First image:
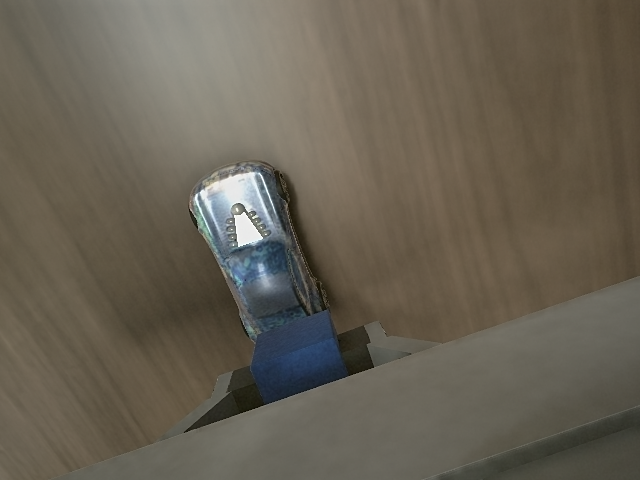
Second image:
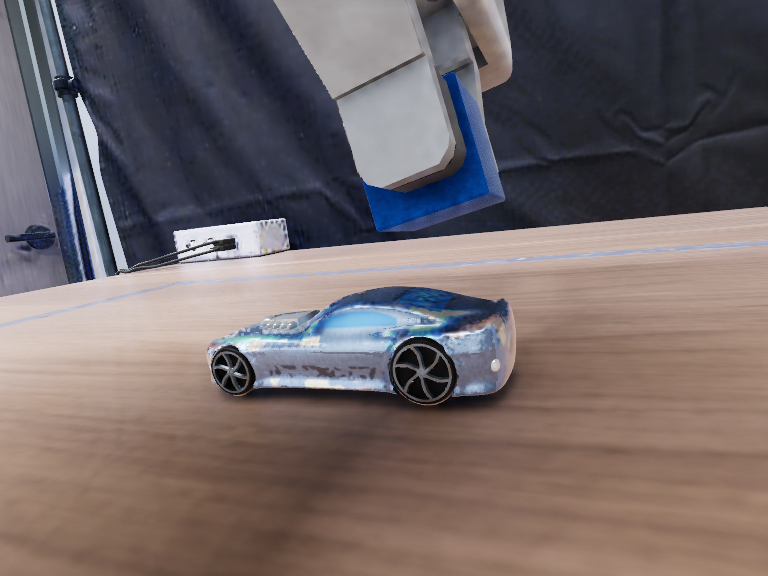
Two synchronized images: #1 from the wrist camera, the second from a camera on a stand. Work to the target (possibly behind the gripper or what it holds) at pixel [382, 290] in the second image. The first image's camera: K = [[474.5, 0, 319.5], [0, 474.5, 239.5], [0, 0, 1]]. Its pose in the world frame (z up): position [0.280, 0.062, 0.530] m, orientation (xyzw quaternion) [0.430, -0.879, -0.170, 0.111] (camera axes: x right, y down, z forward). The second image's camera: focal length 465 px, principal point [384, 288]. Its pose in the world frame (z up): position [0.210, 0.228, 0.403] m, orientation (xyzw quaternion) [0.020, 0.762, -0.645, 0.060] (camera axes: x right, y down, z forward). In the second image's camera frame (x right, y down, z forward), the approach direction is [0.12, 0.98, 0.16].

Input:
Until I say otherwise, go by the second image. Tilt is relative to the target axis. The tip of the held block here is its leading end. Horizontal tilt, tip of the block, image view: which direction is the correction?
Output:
Left

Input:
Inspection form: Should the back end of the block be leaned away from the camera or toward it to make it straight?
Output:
The back end should be leaned 8° toward the camera.

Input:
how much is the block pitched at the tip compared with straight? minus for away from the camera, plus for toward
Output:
+8°

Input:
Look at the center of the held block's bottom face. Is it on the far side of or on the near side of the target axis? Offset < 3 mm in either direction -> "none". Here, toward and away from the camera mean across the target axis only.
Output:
none

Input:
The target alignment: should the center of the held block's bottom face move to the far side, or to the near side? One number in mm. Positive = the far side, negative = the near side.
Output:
-2.0
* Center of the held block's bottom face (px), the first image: [305, 355]
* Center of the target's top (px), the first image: [271, 301]
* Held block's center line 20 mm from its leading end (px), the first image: [306, 383]
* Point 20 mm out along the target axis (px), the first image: [268, 333]
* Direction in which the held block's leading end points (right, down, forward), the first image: [-0.05, -0.18, 0.98]
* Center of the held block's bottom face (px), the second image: [445, 215]
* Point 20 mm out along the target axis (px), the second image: [371, 203]
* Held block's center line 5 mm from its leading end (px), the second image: [439, 194]
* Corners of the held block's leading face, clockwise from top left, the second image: [376, 232], [489, 193], [506, 200], [413, 231]
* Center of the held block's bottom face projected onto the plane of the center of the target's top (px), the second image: [451, 281]
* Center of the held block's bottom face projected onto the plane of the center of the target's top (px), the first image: [304, 328]

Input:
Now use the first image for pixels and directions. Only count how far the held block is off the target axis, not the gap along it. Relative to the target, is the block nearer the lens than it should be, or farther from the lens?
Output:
Farther

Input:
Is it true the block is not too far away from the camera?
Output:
No
